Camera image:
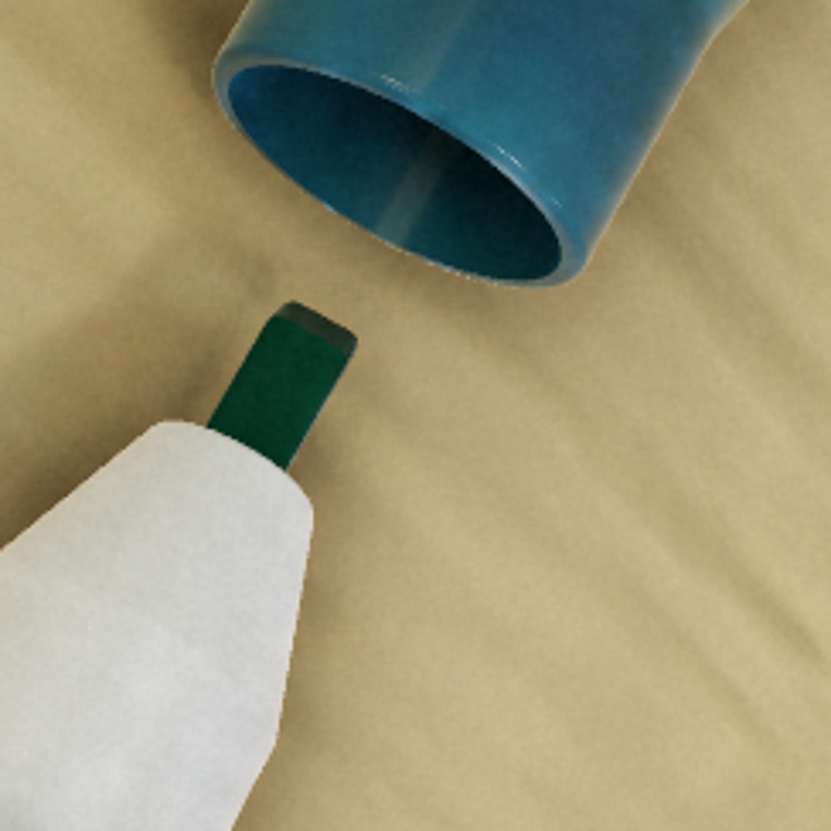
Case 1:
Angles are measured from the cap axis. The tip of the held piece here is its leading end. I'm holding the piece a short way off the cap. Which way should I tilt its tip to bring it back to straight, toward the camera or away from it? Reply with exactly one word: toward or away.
toward

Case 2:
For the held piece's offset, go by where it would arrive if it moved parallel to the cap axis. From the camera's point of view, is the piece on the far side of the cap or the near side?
The far side

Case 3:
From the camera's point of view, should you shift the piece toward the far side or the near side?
The near side

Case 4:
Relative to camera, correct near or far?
Near
